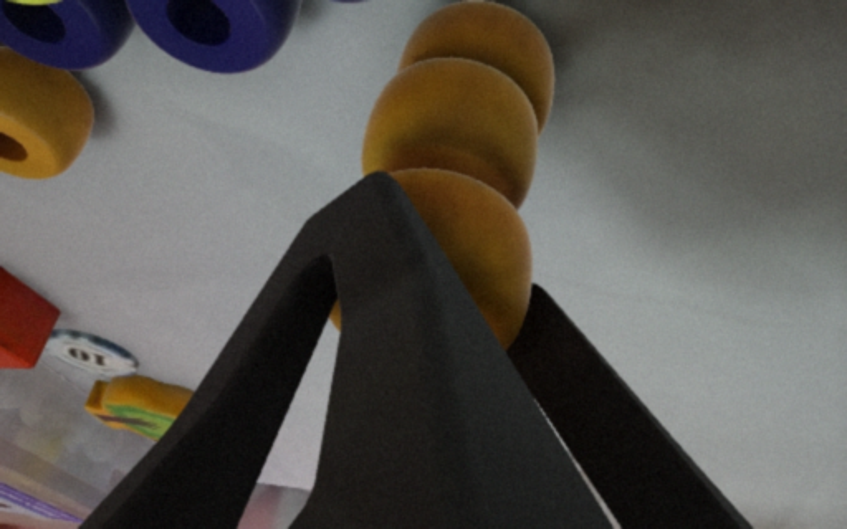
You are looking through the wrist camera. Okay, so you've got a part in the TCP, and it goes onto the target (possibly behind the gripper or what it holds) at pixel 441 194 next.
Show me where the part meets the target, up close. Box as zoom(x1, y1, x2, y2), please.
zoom(270, 20, 620, 370)
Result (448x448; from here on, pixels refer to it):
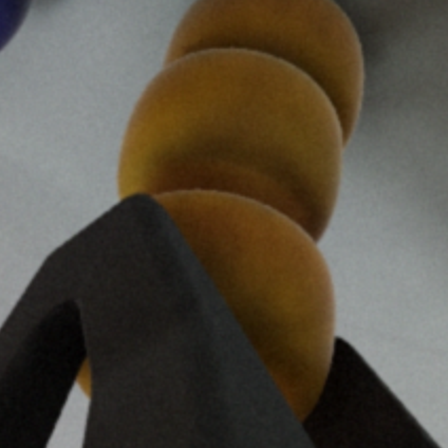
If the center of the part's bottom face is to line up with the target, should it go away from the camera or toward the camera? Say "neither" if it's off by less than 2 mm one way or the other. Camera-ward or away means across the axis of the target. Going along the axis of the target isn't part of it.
away
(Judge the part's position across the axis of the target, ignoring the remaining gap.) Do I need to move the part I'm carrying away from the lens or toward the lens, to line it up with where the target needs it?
I need to move it away from the lens.
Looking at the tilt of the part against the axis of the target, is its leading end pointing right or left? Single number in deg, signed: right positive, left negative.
+0.6
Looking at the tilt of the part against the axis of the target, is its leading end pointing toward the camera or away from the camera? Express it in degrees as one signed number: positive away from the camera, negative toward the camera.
+3.7
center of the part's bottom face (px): (216, 259)
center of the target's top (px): (219, 223)
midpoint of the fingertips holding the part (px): (205, 303)
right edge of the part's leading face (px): (326, 282)
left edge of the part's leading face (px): (106, 236)
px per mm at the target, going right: 8.0
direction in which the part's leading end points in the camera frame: [0.18, -0.80, 0.57]
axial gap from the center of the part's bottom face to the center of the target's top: 9 mm
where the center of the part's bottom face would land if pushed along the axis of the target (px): (229, 197)
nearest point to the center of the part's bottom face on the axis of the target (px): (206, 283)
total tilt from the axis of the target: 3.8°
